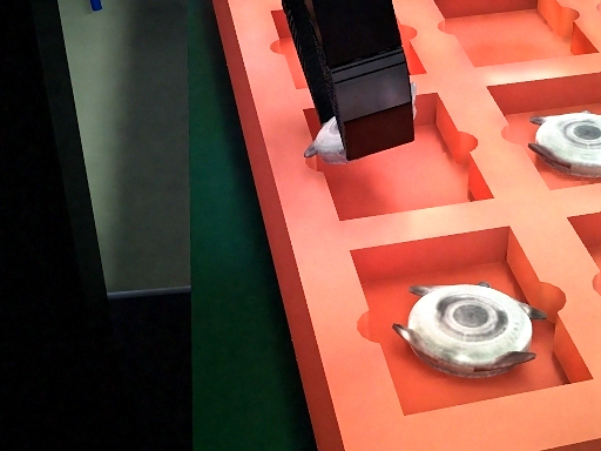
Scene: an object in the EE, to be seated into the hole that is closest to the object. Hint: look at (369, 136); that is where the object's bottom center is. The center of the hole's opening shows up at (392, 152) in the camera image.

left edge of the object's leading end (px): (322, 157)
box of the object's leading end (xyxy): [322, 106, 417, 167]
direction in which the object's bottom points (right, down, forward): [0.47, 0.79, 0.39]
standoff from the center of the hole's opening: 0.0120 m
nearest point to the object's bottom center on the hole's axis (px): (393, 126)
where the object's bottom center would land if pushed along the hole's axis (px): (369, 162)
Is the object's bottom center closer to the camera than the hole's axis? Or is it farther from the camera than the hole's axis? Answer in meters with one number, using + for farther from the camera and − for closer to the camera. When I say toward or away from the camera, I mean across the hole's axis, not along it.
-0.0076
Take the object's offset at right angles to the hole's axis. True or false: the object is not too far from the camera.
True
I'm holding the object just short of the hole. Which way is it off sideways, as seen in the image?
Left.
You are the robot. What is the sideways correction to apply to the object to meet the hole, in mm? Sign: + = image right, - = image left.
+9.1 mm
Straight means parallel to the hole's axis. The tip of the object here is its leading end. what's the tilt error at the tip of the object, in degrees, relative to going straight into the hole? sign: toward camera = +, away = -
+7°
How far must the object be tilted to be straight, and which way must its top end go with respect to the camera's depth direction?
7 degrees, top end toward the camera
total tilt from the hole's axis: 28 deg
